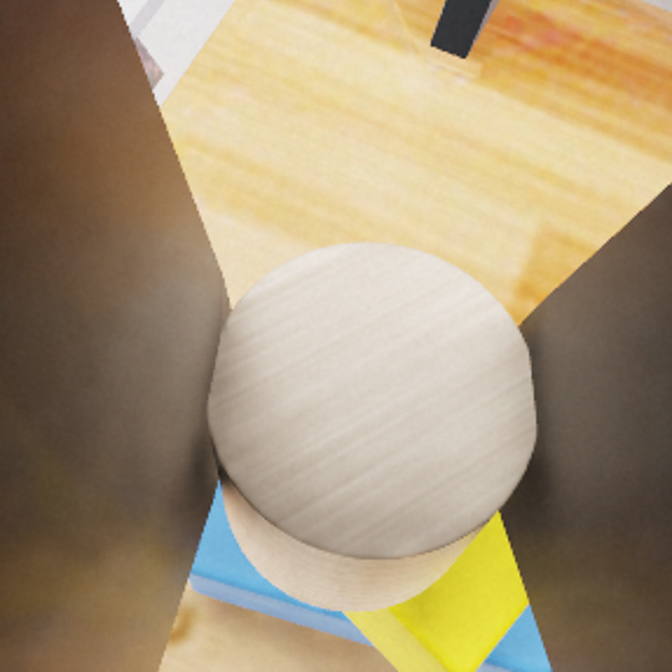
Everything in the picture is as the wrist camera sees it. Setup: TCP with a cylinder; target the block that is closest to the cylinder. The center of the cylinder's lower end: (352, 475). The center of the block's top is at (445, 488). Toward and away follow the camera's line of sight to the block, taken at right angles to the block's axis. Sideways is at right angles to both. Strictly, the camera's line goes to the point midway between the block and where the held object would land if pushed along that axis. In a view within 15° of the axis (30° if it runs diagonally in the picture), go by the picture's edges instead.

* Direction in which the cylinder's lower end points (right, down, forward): [-0.08, 0.51, 0.86]
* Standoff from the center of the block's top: 6 mm
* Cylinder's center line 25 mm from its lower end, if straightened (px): (377, 407)
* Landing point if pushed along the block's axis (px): (347, 487)

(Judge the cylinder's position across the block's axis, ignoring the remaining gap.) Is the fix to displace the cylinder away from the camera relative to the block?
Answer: Yes

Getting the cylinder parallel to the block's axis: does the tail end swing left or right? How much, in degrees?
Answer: Right, 2°

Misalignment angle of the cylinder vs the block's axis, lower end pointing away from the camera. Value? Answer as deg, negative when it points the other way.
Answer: -1
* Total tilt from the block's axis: 2°
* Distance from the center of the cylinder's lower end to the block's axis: 13 mm
